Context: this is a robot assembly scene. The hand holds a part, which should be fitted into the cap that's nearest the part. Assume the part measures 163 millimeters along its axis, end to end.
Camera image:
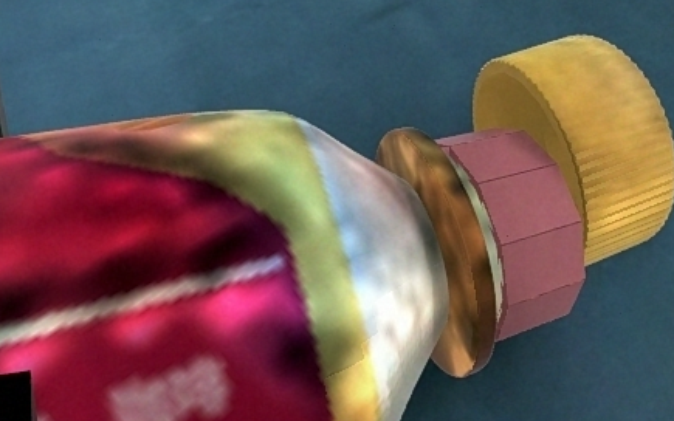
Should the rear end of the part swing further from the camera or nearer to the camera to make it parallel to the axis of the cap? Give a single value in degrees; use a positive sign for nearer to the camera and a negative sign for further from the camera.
-10
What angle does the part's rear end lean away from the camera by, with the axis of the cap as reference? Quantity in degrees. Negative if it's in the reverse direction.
-10
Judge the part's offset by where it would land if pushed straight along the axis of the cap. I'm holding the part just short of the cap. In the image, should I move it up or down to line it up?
up
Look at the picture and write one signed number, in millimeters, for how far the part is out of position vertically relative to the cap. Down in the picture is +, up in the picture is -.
+8.4 mm
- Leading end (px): (519, 223)
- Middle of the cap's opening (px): (519, 170)
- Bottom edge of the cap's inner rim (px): (555, 263)
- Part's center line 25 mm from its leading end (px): (376, 265)
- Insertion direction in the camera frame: [0.92, -0.33, 0.20]
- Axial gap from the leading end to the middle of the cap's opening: 4.0 mm
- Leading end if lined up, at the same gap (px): (498, 177)
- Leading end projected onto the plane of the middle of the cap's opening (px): (540, 215)
